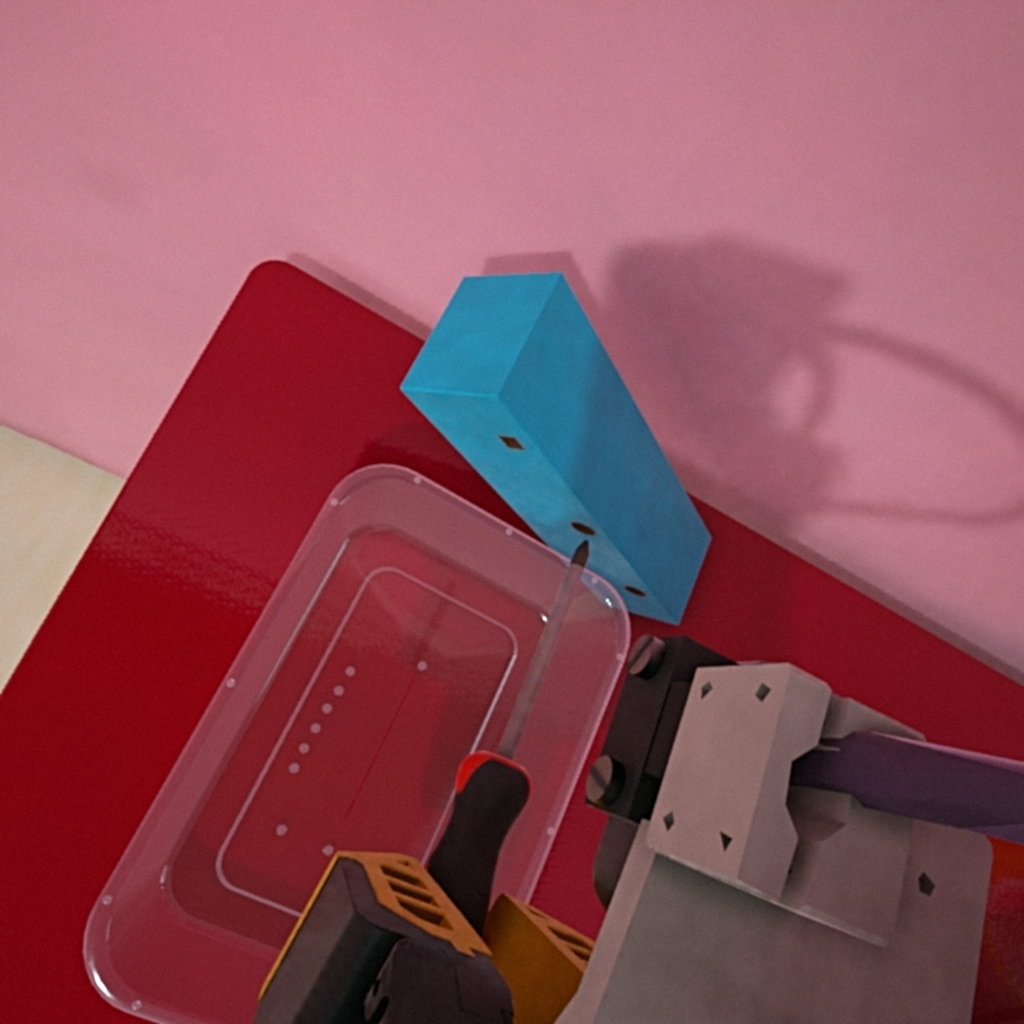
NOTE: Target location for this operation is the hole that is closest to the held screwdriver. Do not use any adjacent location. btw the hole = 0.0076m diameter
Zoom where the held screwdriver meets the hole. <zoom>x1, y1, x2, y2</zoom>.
<zoom>520, 490, 650, 620</zoom>
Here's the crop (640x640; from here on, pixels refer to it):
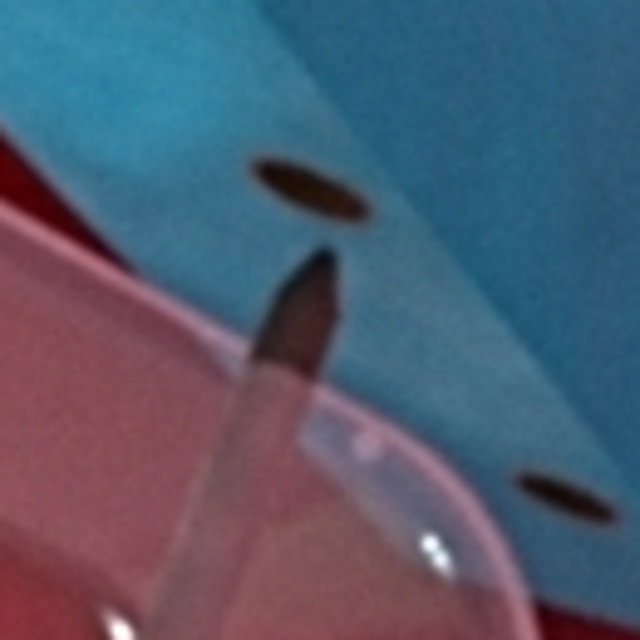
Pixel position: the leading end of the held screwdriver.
(328, 249)
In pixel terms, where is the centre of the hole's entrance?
(310, 190)
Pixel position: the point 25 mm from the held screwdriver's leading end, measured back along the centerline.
(188, 612)
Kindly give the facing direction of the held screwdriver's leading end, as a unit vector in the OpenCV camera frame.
[0.37, -0.85, 0.37]
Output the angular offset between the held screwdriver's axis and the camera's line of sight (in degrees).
68.4°
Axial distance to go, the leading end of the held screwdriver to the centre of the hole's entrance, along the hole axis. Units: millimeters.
5.8 mm
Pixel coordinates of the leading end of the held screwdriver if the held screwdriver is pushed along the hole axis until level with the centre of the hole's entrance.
(363, 169)
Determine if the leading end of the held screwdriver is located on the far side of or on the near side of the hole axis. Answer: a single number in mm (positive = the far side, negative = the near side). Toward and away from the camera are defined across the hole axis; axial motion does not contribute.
-7.9
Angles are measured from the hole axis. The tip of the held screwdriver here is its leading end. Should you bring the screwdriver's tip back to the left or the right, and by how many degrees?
The right, 2.5°
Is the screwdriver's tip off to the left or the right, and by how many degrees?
The left, 2.5°
